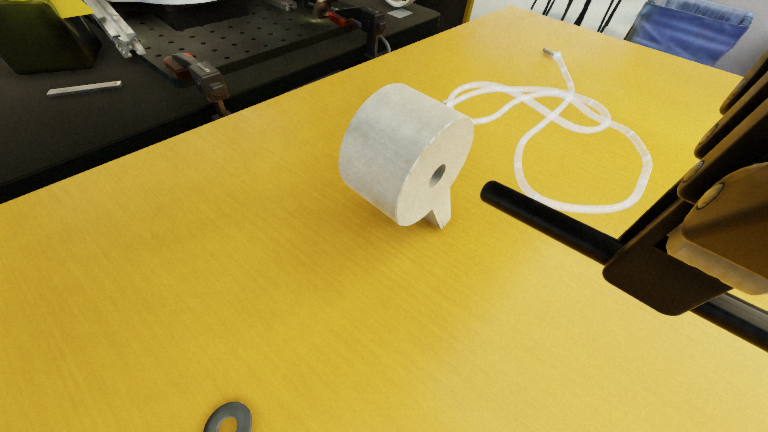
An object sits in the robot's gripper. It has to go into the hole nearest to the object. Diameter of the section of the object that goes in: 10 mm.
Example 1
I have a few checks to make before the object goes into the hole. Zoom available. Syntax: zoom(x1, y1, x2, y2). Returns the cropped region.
zoom(400, 100, 570, 270)
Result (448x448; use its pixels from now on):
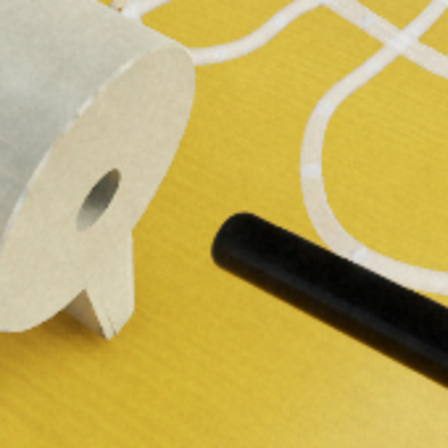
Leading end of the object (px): (220, 233)
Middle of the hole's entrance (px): (98, 200)
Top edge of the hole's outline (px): (118, 169)
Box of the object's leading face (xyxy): [204, 207, 236, 258]
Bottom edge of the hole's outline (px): (78, 231)
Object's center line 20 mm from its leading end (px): (340, 294)
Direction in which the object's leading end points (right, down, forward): [-0.72, -0.49, 0.48]
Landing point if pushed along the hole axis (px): (107, 165)
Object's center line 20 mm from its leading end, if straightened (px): (335, 302)
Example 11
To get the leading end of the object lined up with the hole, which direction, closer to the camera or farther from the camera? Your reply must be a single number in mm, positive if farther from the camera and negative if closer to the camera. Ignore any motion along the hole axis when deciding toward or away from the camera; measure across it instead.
6.1
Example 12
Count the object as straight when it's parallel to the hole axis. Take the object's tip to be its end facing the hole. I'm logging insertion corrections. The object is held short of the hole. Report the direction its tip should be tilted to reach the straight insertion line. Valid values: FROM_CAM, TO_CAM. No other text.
TO_CAM
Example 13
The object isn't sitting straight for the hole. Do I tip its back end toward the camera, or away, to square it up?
Away
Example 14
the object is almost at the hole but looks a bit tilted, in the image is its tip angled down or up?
its tip is angled down.
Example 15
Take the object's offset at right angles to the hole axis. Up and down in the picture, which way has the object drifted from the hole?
Up
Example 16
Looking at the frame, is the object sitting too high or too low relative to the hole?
Too high
